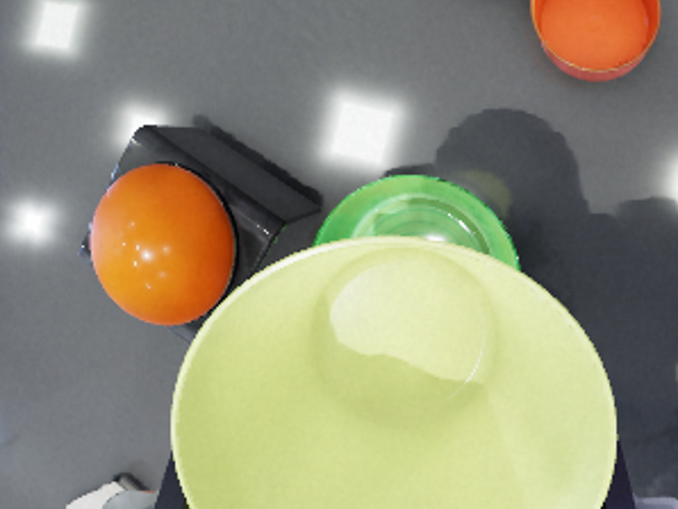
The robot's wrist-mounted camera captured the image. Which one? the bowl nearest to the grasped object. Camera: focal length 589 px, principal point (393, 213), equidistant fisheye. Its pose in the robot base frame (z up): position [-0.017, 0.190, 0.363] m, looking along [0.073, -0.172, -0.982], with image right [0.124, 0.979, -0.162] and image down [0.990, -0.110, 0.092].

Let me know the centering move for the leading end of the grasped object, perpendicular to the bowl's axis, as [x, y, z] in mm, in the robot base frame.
[12.5, -18.3, 0.0]

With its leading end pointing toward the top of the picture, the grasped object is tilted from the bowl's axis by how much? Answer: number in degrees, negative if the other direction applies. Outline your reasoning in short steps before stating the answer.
Leading end at (403, 337)
50 mm back along its center line: (397, 397)
If it were straight, that would be at (370, 403)
The difference has a component of 6.8 px toward the top of the picture
At about 4.11 px/mm, that's 6.8 / 4.11 = 1.7 mm
Its rear end leans asin(1.7 / 50) = 2° that way, so its leading end points toward the bottom of the picture
So: -2

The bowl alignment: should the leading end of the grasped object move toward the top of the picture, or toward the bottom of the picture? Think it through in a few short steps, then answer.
Leading end at (403, 337), bowl at (412, 282)
Gap along the axis ≈ 146.1 mm
Pushed straight in, it lands at (442, 257)
Its miss has a component of 26.4 px toward the top of the picture
Scale that way ≈ 1.8 px/mm
Offset = 26.4 / 1.8 = 14.7 mm
So: Down

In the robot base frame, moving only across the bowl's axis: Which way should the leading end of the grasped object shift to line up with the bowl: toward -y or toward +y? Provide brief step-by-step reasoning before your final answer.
Move to the right ≈ -16.6 mm, along [0.13, 0.99, 0.00]
Move toward the bottom of the picture ≈ 14.7 mm, along [0.99, -0.13, 0.00]
y: -16.6 × 0.99 + 14.7 × -0.13 = -18.3 mm
So: -y

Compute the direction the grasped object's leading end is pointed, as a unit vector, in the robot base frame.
[0.02, -0.12, -0.99]

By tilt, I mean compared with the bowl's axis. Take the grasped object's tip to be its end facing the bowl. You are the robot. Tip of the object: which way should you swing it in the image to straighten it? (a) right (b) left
a

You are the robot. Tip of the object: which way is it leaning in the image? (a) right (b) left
b

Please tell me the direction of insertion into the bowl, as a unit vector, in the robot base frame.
[0.00, 0.00, -1.00]

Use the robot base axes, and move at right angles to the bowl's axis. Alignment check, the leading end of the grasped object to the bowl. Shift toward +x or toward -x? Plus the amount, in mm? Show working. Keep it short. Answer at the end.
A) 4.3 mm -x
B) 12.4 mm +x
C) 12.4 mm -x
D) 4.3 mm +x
Move to the right ≈ -16.6 mm, along [0.13, 0.99, 0.00]
Move toward the bottom of the picture ≈ 14.7 mm, along [0.99, -0.13, 0.00]
x: -16.6 × 0.13 + 14.7 × 0.99 = 12.4 mm
So: B

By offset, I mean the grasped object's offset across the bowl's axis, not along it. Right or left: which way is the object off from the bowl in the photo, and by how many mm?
Right, 16.6 mm

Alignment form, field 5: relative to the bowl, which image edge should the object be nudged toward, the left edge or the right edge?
Left edge

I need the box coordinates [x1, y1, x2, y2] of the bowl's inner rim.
[311, 177, 518, 380]

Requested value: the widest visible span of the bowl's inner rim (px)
209

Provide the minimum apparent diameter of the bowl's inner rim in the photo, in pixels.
200

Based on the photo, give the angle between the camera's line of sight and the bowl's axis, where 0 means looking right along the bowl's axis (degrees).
14
